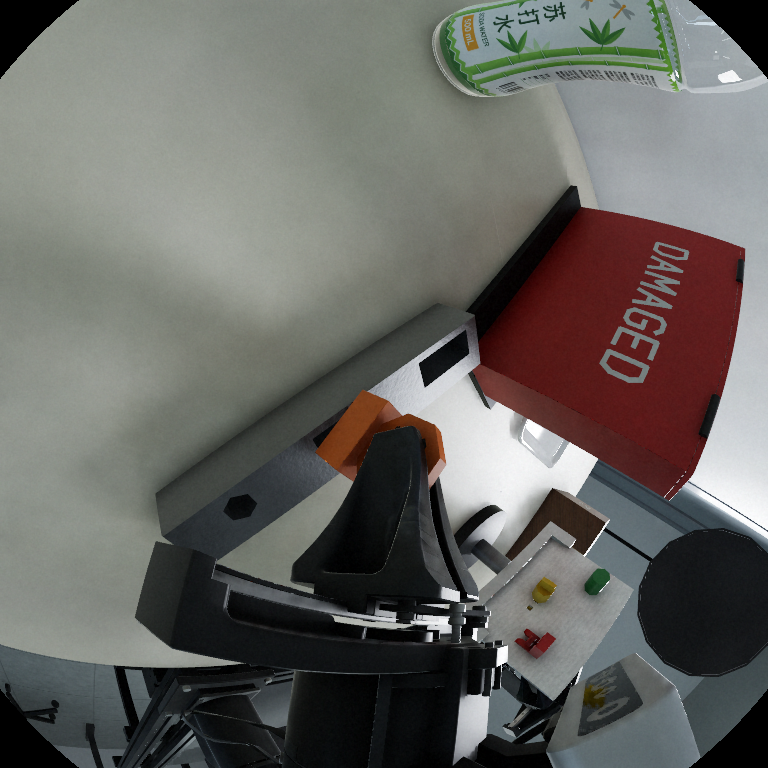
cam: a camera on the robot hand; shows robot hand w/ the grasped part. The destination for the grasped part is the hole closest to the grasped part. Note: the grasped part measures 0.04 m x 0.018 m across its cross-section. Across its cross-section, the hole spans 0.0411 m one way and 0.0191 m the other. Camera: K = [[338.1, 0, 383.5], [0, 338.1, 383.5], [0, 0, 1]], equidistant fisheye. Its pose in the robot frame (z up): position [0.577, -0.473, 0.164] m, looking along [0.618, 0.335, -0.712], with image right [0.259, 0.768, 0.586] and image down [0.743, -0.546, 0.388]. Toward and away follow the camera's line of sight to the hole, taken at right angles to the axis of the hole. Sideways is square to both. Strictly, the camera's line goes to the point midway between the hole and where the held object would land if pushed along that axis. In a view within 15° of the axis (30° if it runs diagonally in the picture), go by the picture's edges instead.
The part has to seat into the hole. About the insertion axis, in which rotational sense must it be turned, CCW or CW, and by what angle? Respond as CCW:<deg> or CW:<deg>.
CW:16
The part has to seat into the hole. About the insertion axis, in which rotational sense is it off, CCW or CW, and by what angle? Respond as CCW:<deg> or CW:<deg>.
CCW:16
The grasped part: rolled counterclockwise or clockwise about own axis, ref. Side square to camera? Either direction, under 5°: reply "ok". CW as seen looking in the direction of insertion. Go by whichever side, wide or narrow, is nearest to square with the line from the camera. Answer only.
clockwise
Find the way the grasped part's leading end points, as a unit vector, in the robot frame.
[0.12, -0.10, -0.99]
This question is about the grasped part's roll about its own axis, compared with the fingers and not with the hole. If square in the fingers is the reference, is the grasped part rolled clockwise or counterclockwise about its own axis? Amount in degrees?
counterclockwise, 1°
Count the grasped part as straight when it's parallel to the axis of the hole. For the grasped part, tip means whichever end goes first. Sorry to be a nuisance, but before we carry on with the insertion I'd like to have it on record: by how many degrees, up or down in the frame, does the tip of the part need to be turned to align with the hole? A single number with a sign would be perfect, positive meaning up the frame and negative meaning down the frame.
+8°
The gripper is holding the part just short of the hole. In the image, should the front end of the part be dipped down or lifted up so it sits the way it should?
up
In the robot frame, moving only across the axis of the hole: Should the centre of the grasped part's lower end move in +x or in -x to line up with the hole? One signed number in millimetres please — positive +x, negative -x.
4.5
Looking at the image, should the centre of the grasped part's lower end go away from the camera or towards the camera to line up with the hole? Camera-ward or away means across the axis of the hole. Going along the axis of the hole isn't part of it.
away
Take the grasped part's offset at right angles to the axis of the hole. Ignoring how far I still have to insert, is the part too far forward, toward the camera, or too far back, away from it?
It's too far forward.
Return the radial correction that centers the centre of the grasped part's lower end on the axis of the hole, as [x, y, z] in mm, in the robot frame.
[4.5, 2.0, 0.0]
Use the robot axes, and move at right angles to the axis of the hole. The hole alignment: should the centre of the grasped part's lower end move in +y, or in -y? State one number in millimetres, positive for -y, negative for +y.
-2.0
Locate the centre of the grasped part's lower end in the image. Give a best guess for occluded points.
(349, 429)
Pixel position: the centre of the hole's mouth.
(350, 428)
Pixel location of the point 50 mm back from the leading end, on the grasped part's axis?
(416, 469)
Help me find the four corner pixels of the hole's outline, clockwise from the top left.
(312, 439), (375, 394), (384, 418), (326, 461)
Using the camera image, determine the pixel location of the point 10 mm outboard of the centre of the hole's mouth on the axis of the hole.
(360, 437)
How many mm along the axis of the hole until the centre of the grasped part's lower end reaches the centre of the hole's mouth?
4.6 mm
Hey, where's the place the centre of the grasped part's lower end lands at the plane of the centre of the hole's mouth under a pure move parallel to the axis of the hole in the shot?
(344, 425)
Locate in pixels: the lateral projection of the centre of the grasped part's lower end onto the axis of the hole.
(354, 432)
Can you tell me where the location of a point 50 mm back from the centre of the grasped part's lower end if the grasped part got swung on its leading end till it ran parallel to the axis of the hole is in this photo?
(410, 486)
